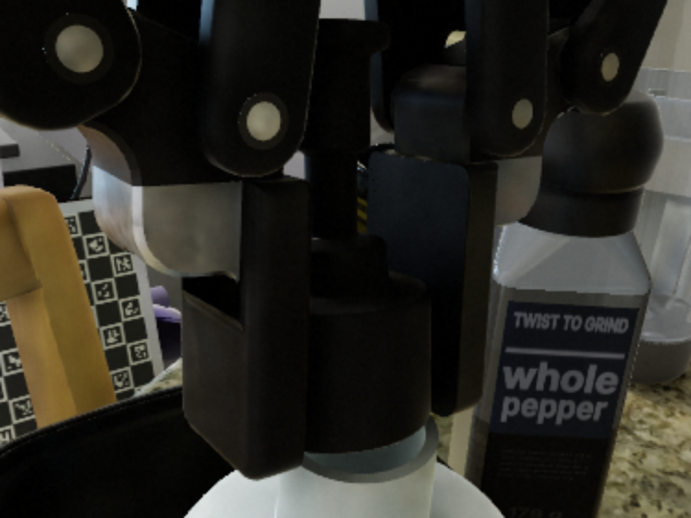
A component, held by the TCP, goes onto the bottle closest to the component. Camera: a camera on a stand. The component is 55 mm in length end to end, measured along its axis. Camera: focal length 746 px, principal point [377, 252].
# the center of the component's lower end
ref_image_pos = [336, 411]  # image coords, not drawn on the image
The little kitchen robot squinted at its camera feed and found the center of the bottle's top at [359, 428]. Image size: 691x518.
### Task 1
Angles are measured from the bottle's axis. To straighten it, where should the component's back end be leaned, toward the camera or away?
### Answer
It should be leaned toward the camera.

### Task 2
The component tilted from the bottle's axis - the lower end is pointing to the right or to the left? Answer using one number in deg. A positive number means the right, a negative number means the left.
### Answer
3.7

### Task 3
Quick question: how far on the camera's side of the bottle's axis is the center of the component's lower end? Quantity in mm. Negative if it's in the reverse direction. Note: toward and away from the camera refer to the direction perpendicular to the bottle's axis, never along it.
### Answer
0.4

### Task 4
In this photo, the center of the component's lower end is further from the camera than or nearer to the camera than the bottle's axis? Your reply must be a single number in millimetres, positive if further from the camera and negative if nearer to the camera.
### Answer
-0.4

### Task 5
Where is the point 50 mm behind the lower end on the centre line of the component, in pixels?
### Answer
[331, 62]

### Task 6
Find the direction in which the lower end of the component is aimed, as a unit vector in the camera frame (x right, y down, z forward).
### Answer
[0.00, 0.98, 0.21]

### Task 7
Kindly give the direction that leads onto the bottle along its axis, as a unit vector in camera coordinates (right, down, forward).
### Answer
[-0.06, 0.92, 0.39]

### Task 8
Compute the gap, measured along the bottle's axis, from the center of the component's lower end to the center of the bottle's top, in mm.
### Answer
3.0 mm

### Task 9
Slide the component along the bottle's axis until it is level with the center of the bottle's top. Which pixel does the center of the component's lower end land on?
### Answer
[335, 428]

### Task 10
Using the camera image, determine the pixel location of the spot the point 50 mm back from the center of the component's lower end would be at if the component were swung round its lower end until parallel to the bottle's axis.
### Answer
[353, 68]
